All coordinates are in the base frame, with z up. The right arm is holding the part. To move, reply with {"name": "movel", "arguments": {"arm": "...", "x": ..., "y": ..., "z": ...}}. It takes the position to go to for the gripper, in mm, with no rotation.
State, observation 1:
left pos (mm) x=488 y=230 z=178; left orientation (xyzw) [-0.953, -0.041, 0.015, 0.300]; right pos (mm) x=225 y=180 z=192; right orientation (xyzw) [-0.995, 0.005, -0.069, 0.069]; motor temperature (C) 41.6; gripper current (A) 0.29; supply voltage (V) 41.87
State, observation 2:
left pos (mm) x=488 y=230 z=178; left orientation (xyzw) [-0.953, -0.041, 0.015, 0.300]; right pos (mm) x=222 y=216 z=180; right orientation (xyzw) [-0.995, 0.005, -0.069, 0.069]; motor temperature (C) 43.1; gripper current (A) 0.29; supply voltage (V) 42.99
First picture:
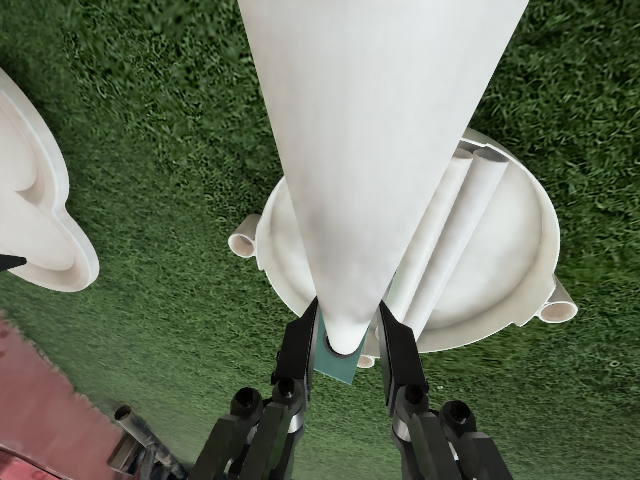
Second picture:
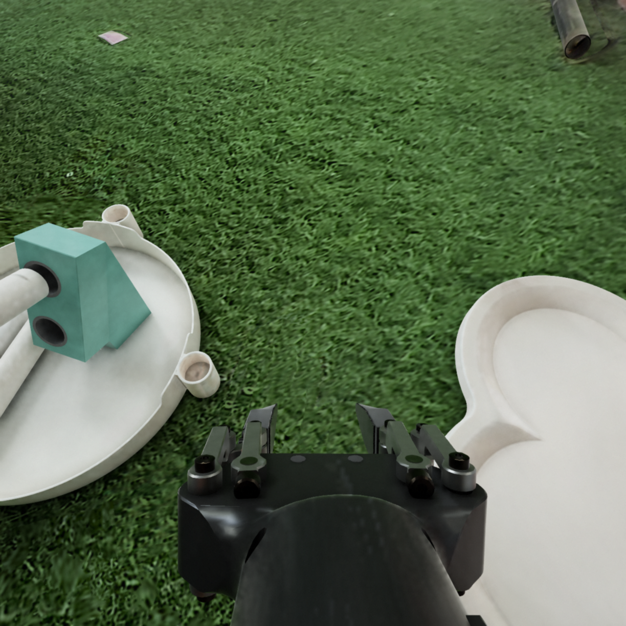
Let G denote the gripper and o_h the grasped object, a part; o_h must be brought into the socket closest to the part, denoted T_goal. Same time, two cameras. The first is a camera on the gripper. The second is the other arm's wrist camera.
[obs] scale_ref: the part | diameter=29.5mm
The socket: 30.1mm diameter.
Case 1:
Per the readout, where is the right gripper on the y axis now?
216 mm
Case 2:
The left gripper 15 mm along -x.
{"name": "movel", "arguments": {"arm": "left", "x": 473, "y": 230, "z": 178}}
